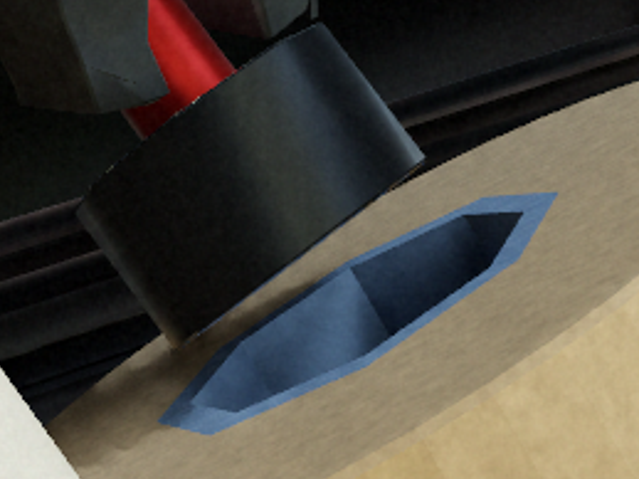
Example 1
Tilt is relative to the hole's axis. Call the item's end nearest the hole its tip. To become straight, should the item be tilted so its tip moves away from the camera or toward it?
It should be tilted so its tip moves away from the camera.
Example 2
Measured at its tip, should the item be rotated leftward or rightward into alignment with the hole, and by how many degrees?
Leftward, 6°
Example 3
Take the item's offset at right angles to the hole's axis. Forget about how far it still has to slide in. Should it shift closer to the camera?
Yes
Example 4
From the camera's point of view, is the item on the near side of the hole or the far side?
The far side.
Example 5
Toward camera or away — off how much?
7.4 mm away from the camera.
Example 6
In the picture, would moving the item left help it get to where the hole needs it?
No
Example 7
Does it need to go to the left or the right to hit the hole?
right
